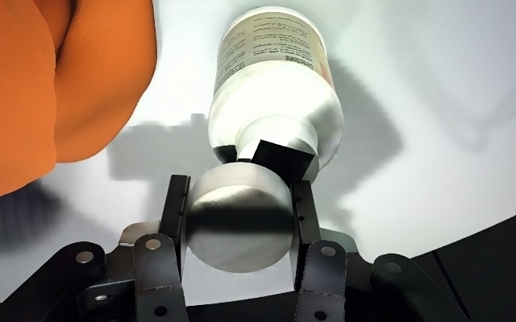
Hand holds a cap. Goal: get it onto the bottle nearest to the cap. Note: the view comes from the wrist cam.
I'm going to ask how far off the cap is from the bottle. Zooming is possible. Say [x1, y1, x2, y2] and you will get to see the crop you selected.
[60, 10, 310, 260]
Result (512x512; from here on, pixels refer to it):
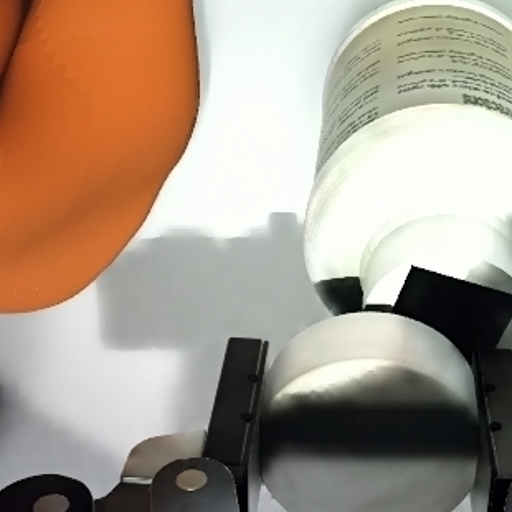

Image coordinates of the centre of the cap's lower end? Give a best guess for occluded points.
(370, 402)

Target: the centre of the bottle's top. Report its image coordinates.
(446, 324)

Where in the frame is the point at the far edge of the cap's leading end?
(373, 484)

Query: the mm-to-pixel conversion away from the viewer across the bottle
4.3

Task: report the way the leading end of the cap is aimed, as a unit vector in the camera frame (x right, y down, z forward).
[-0.01, -0.52, 0.86]

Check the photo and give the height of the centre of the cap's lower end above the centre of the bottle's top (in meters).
0.0070

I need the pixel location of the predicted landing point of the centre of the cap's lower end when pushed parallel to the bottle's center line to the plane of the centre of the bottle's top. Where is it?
(371, 377)

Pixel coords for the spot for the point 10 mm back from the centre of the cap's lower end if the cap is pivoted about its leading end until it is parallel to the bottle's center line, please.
(369, 441)

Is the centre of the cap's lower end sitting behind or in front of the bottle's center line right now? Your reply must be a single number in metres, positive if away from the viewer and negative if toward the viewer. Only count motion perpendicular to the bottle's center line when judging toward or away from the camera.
0.0128

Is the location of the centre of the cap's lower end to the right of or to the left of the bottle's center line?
left

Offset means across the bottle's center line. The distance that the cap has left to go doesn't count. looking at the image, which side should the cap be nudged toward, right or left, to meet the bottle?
right

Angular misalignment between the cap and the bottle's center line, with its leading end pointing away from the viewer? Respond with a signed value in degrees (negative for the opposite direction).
7

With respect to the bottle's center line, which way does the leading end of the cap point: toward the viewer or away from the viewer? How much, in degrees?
7° away

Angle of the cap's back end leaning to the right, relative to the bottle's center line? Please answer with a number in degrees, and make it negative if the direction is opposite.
0

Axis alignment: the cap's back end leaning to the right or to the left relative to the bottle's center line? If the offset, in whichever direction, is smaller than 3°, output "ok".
ok
